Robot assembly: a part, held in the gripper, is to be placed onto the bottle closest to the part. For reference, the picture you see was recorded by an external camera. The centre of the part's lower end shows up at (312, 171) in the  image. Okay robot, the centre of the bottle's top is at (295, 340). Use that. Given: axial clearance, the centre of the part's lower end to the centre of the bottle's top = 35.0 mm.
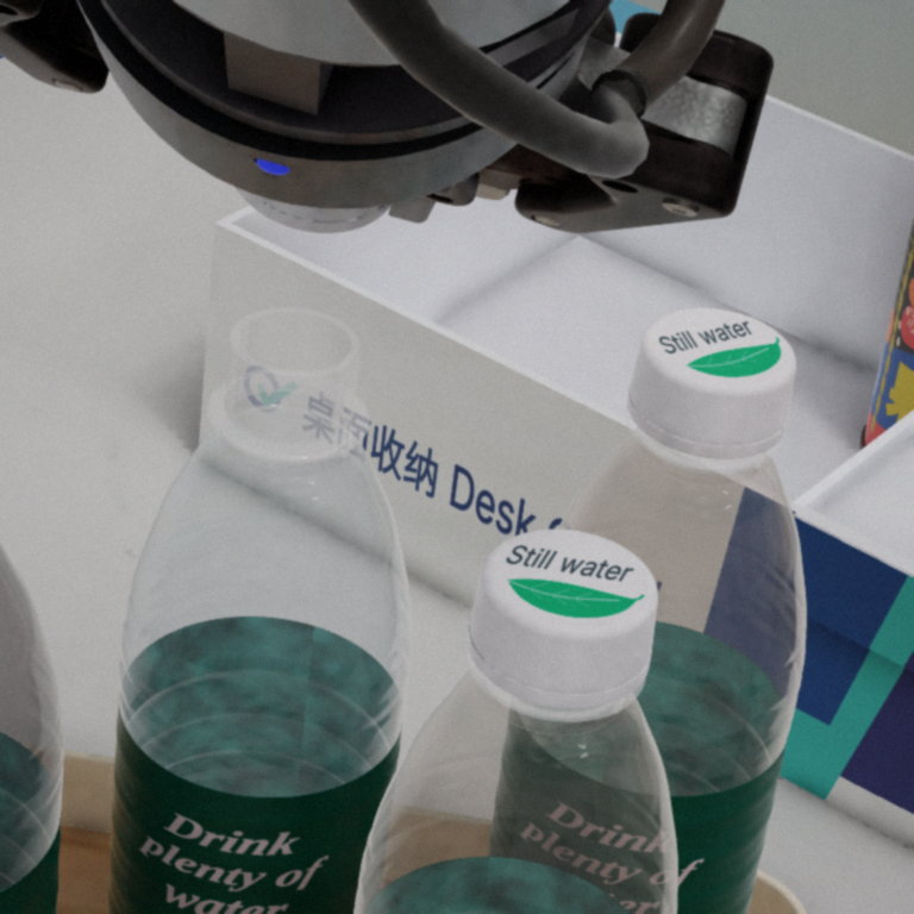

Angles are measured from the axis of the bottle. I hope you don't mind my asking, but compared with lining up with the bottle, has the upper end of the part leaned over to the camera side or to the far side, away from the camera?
Camera side
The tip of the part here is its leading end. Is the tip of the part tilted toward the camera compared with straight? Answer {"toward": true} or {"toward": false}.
{"toward": false}
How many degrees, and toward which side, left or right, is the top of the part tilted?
6 degrees, right
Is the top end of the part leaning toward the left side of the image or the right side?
Right side
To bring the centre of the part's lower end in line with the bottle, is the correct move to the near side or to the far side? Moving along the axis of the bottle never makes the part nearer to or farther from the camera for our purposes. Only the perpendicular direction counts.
Near side
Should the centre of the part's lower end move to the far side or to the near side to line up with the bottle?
Near side
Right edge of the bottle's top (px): (360, 346)
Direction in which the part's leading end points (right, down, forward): [-0.21, 0.63, 0.75]
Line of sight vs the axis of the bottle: 58 deg
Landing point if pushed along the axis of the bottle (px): (297, 328)
